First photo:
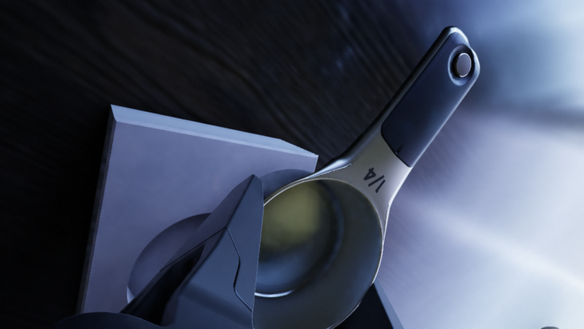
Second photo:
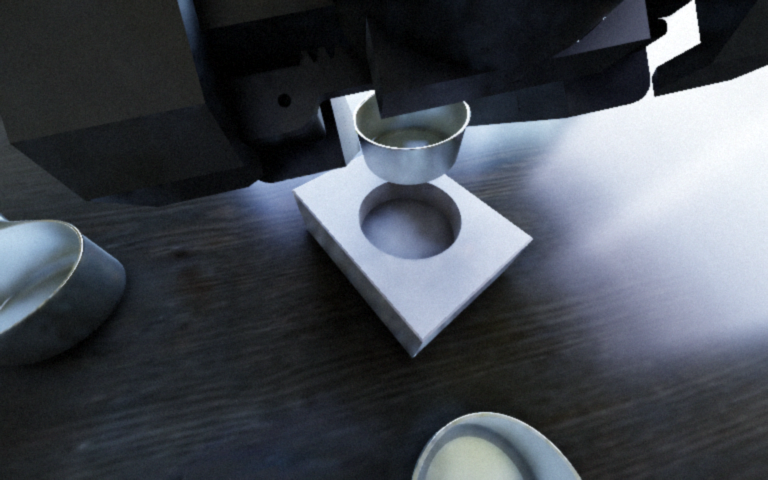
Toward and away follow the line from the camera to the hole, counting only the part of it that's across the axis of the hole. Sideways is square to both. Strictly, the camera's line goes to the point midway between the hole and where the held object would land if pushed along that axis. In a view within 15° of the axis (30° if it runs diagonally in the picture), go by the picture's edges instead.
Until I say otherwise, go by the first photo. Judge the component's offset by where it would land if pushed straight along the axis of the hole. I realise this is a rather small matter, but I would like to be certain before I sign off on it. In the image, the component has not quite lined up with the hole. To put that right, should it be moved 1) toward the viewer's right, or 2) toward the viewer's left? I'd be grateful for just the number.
2
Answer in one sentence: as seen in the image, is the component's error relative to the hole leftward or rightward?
Its error is rightward.
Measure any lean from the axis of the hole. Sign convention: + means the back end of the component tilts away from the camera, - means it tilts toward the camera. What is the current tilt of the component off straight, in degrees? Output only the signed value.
-6
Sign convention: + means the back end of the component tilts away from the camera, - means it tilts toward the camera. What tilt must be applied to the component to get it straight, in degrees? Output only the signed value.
+6
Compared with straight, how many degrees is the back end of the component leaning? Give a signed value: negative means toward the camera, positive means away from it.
-6°
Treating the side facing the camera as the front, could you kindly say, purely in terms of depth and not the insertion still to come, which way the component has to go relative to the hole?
Toward the back
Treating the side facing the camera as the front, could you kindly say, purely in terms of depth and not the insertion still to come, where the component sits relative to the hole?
In front of it
